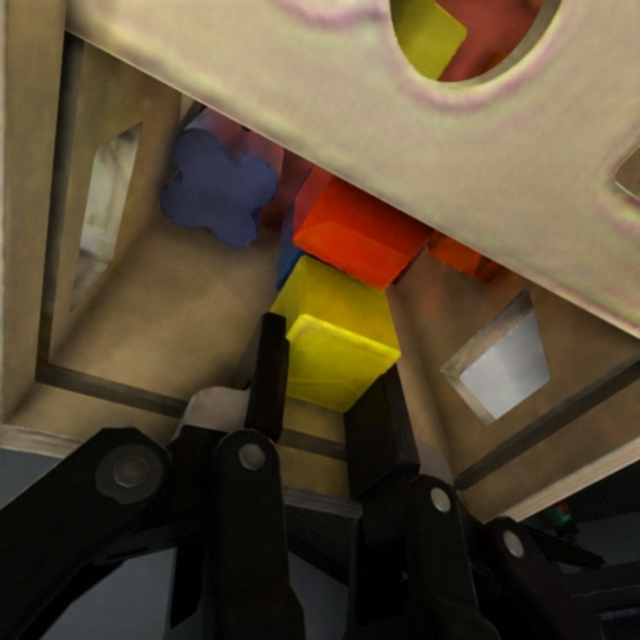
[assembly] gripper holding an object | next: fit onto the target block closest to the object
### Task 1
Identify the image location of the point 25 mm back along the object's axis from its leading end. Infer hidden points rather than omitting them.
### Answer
(326, 363)
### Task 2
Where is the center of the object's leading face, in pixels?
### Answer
(323, 306)
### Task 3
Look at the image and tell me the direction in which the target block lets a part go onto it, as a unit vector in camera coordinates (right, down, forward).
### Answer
[-0.03, -0.63, 0.77]
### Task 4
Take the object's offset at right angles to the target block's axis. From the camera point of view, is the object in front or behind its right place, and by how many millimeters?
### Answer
Behind, 2.3 mm
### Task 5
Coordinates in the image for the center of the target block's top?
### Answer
(329, 276)
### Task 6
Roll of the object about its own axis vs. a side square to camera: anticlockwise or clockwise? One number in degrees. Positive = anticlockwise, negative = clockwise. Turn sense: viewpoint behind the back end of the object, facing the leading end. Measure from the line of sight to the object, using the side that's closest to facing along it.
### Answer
-30.9
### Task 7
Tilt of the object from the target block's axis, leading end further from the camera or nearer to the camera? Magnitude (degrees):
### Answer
Nearer, 1.8 deg
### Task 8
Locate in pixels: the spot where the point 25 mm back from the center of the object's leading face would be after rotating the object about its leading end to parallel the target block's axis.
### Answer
(326, 361)
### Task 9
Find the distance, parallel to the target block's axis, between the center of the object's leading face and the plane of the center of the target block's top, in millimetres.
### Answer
14.1 mm
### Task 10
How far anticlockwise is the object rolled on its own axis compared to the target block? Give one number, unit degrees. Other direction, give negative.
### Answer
+0.6
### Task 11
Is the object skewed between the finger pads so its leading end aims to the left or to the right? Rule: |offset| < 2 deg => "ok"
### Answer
ok
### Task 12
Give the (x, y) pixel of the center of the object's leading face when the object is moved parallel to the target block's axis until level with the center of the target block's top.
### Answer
(321, 282)
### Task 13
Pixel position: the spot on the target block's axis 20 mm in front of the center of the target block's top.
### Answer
(332, 311)
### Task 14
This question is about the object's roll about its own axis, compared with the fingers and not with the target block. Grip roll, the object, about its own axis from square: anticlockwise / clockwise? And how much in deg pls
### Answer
Clockwise, 0.4 deg
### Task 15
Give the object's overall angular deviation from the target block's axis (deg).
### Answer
1.9 deg
